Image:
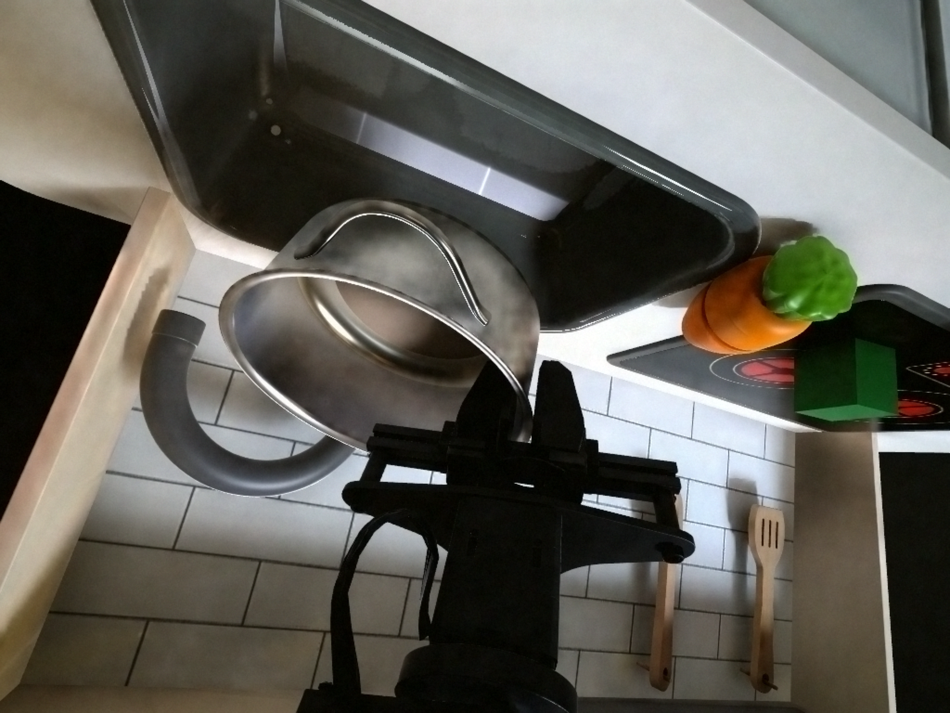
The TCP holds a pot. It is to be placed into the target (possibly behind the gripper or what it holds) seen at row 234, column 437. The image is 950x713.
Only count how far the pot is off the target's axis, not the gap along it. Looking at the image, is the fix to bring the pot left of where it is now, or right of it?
The fix is to bring it right.
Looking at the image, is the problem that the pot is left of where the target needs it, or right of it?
It's left of it.
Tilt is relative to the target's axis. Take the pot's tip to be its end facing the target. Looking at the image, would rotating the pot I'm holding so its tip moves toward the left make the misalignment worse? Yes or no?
No
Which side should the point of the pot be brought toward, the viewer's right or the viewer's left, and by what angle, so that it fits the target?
The viewer's left, 10°
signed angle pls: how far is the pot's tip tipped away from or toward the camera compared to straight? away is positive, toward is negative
+20°
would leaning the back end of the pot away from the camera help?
yes
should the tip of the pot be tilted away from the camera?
no
